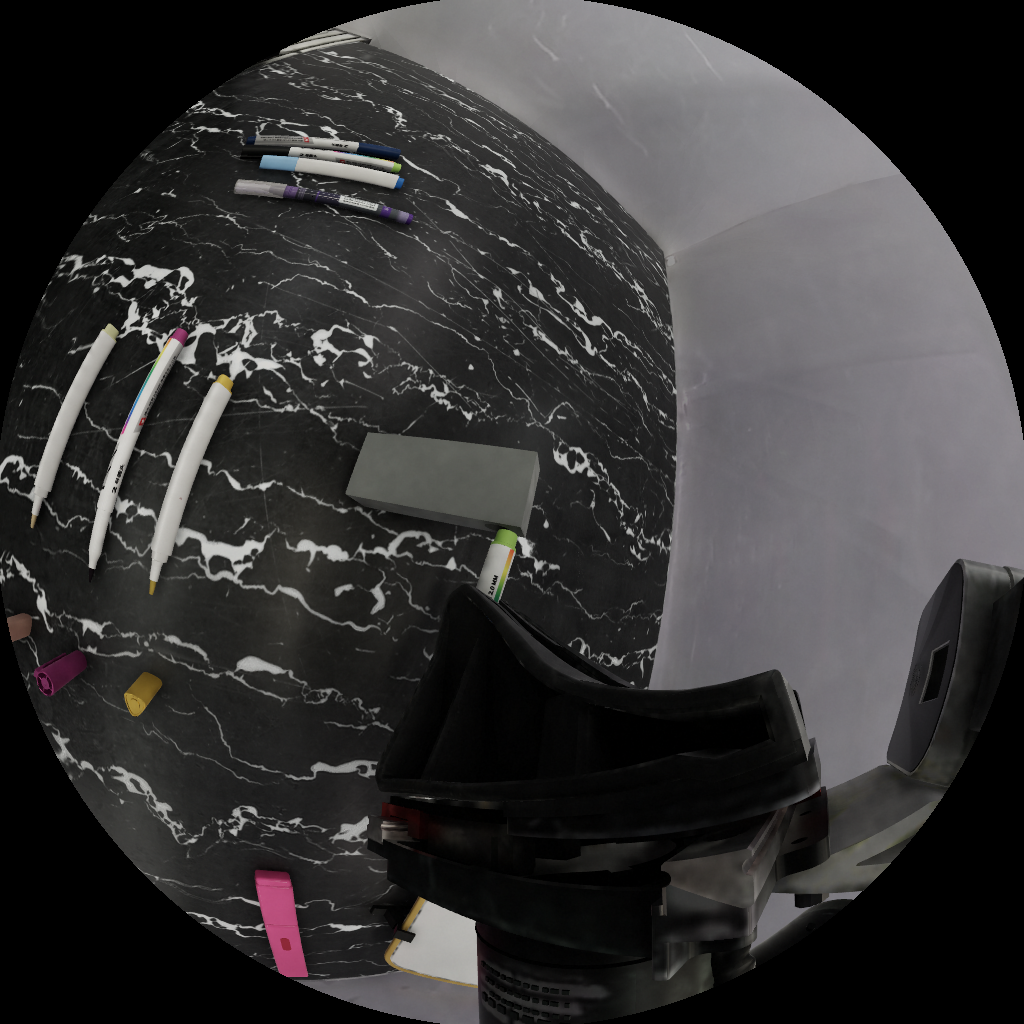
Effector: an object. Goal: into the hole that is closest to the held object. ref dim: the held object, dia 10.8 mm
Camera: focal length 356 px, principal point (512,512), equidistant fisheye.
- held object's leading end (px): (507,533)
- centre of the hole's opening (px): (496,528)
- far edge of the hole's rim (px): (496,530)
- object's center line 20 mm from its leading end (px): (493,577)
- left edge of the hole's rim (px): (484,525)
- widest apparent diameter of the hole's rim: 26 px
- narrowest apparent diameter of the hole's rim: 6 px
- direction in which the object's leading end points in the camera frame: [0.29, -0.86, 0.43]
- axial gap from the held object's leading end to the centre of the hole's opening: 3.2 mm
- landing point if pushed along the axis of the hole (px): (509,526)
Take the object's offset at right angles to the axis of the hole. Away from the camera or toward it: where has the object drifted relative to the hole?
Toward it
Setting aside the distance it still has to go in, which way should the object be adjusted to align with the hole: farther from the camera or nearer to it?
Farther
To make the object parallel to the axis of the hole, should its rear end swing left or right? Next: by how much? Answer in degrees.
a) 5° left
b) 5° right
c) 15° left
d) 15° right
b
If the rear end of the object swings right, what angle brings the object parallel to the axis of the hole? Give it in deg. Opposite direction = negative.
5
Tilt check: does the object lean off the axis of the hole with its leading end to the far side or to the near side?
far side
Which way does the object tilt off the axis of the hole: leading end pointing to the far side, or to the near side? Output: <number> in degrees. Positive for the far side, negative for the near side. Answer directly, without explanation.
10
